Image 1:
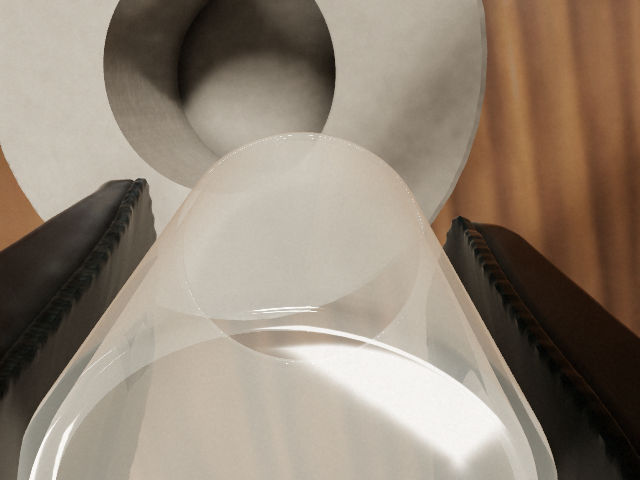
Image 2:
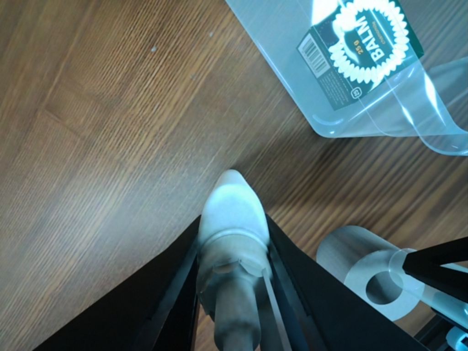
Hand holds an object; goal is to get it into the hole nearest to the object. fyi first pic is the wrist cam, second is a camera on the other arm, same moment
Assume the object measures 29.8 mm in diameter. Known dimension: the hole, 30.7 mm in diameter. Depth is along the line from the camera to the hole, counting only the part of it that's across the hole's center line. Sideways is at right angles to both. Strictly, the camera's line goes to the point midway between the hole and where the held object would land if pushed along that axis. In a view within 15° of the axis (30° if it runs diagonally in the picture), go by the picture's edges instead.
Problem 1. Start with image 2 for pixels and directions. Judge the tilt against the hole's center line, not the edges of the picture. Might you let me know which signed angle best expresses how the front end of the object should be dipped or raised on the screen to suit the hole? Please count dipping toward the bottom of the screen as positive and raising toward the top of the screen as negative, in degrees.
-8°
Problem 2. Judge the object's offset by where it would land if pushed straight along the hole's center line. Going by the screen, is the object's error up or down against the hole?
The error is up on the screen.
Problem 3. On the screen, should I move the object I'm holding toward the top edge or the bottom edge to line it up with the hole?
bottom
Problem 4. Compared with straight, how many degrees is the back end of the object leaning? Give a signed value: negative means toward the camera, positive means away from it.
-8°
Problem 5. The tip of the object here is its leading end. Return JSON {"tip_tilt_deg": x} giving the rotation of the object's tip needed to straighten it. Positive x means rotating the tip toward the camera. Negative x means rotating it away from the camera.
{"tip_tilt_deg": 8}
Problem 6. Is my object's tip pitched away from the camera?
Yes.
